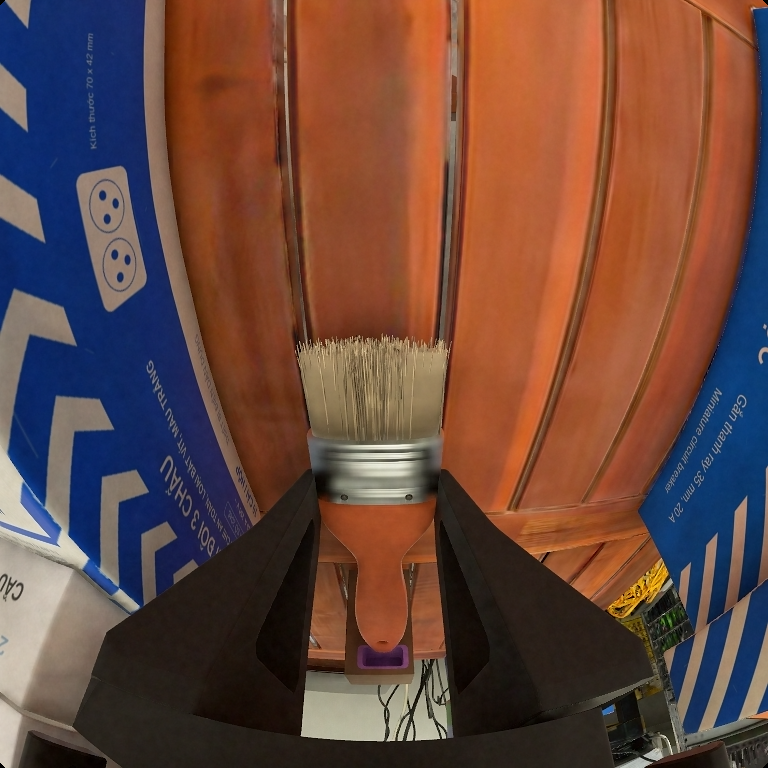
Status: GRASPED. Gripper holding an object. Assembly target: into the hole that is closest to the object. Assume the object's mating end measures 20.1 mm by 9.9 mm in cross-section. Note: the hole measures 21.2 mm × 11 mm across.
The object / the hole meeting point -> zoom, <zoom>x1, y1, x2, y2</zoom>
<zoom>310, 570, 420, 680</zoom>
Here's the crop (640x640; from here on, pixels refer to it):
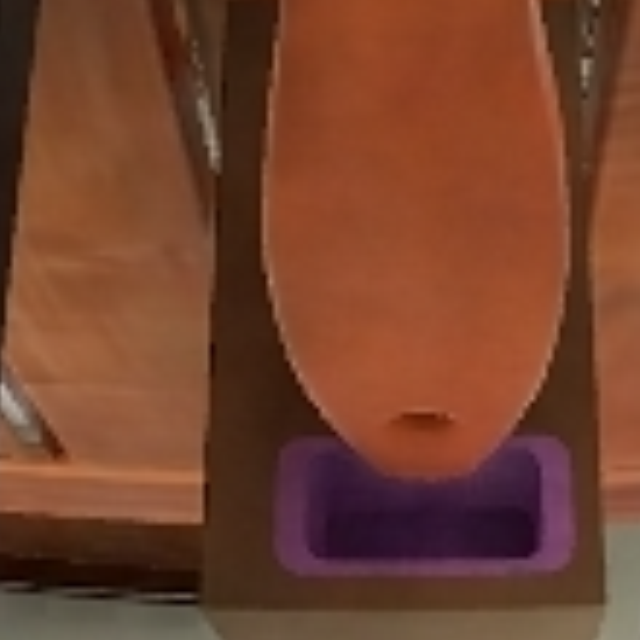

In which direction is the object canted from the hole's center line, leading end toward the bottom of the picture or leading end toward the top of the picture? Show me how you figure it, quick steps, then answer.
Leading end at (426, 448)
50 mm back along its center line: (415, 189)
If it were straight, that would be at (411, 282)
The difference has a component of 95.4 px toward the top of the picture
At about 12.68 px/mm, that's 95.4 / 12.68 = 7.5 mm
Its tail end leans asin(7.5 / 50) = 9° that way, so its leading end points toward the bottom of the picture
Answer: down

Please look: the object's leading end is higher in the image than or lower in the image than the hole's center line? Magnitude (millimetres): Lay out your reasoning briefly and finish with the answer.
Leading end at (426, 448), hole at (424, 505)
Gap along the axis ≈ 5.8 mm
Pushed straight in, it lands at (427, 462)
Its miss has a component of 42.8 px toward the top of the picture
Scale that way ≈ 9.93 px/mm
Offset = 42.8 / 9.93 = 4.3 mm
Answer: 4.3 mm higher

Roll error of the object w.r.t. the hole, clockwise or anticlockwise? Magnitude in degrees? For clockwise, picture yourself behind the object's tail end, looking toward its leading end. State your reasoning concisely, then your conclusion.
Across its leading end, its midline runs from (382, 448) to (469, 448)
Matched to the hole, that would run from (382, 448) to (469, 447)
So it's rolled about 1° clockwise
Answer: 1° clockwise

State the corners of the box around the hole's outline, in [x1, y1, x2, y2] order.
[304, 448, 544, 560]

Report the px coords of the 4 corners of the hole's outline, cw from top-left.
(306, 451), (540, 448), (544, 558), (304, 560)

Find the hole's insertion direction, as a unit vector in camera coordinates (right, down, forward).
[0.02, 0.82, 0.58]

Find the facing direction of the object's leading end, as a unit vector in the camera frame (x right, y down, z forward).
[0.01, 0.89, 0.45]

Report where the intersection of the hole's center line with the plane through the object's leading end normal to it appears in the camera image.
(422, 492)
